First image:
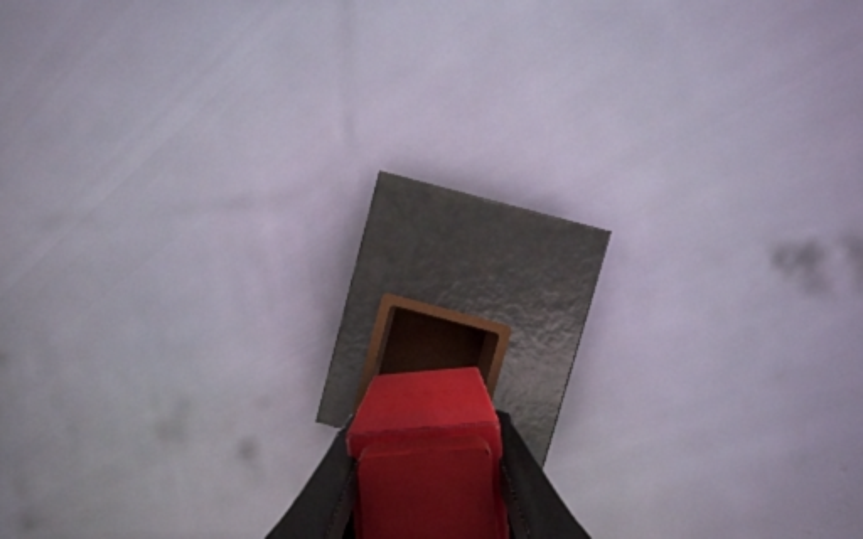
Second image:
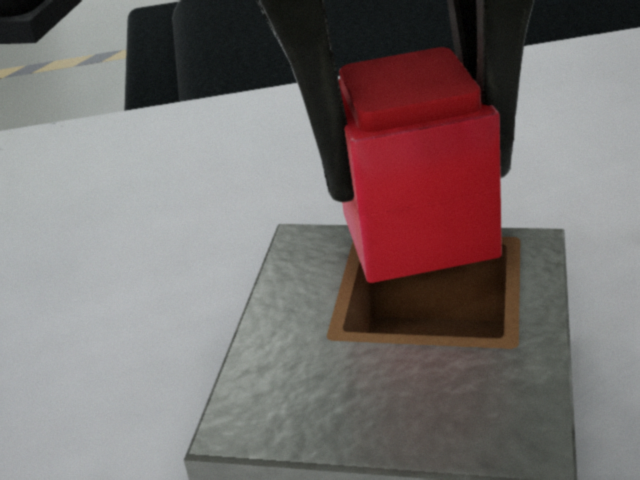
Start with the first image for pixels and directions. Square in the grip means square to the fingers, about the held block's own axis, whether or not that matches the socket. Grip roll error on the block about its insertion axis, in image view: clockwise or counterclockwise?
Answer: counterclockwise

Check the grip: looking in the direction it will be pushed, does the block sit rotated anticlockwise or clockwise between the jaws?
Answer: It sits rotated anticlockwise between the jaws.

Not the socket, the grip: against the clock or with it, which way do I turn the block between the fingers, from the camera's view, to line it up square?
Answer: with

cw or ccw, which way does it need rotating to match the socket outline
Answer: cw

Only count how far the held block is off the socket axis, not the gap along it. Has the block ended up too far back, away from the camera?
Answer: Yes

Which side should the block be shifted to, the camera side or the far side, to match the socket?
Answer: The camera side, 13.2 mm.

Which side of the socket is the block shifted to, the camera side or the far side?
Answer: The far side, 13.2 mm.
